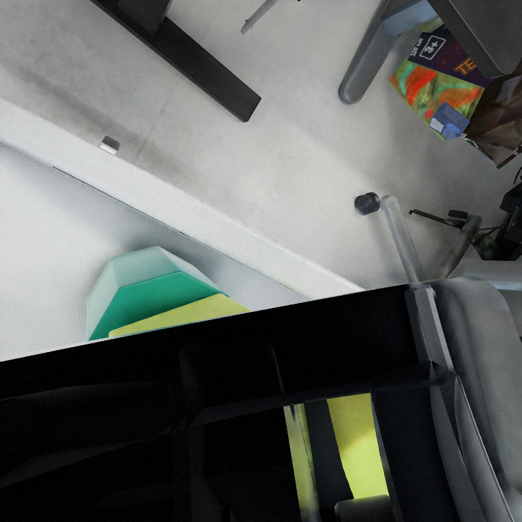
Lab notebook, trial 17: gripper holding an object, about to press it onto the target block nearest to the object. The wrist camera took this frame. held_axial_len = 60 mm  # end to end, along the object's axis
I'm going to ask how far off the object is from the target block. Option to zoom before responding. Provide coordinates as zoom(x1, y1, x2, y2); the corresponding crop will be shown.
zoom(0, 210, 310, 520)
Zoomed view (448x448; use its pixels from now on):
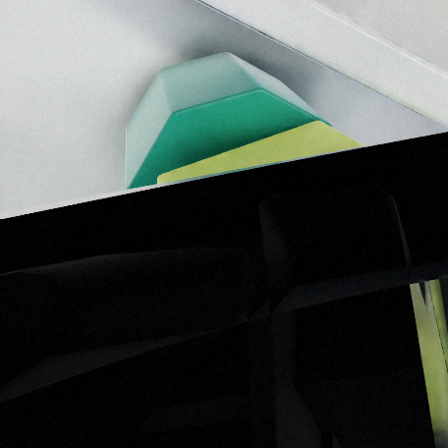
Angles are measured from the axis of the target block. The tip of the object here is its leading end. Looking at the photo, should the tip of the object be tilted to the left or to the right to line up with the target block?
To the right.
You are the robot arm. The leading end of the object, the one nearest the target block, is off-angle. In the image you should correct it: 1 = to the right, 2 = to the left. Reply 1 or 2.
1
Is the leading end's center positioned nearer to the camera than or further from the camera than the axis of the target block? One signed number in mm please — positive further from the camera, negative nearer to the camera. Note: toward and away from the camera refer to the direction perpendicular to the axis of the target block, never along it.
+4
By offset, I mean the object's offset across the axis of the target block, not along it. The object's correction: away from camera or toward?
Toward the camera.
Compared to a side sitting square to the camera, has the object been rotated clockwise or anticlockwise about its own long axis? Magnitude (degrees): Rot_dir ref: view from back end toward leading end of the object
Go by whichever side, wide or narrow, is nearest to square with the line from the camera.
24° clockwise
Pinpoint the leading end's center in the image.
(260, 221)
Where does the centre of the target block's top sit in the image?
(245, 199)
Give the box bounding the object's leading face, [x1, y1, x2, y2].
[154, 117, 345, 330]
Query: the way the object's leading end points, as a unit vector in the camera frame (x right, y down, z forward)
[-0.52, -0.17, 0.83]
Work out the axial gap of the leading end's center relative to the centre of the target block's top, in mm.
3
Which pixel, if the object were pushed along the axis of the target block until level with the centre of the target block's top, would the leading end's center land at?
(257, 214)
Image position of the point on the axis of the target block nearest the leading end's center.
(248, 205)
